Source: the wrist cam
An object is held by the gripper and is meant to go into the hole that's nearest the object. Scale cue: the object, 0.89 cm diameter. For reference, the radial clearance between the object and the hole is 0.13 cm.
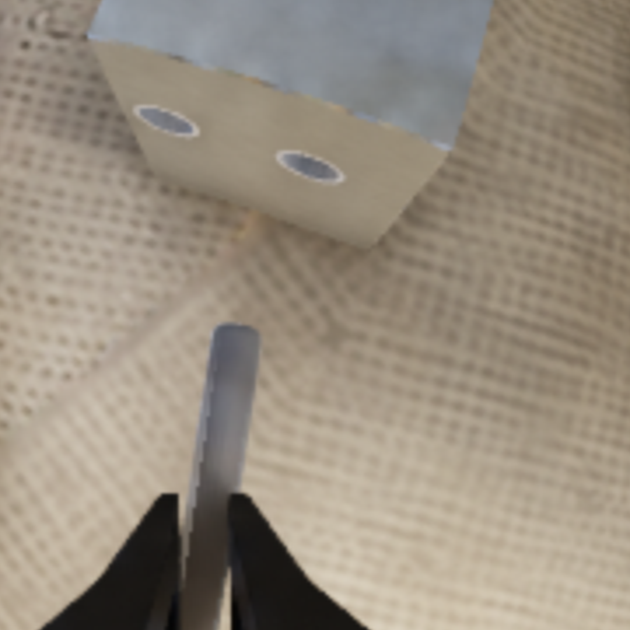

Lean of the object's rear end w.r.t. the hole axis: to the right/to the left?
Right

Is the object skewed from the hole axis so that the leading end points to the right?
No

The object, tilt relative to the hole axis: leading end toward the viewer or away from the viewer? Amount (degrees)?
6 degrees away

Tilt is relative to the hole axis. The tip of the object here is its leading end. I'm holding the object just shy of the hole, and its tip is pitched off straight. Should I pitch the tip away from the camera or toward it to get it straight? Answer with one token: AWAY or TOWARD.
TOWARD

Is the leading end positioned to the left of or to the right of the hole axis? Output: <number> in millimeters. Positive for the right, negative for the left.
-2

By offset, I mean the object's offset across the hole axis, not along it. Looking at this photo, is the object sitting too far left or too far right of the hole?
It's sitting too far left.

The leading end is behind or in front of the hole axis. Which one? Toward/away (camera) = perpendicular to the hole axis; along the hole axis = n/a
In front
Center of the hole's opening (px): x=310, y=167
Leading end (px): x=238, y=326
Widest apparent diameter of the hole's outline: 60 px
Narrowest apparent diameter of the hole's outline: 19 px
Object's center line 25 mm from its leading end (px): x=217, y=468
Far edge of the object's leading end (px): x=238, y=330
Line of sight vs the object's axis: 80 degrees
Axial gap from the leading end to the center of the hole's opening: 34 mm
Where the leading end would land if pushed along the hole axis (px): x=301, y=150
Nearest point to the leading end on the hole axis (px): x=250, y=333
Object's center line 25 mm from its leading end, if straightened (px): x=190, y=460
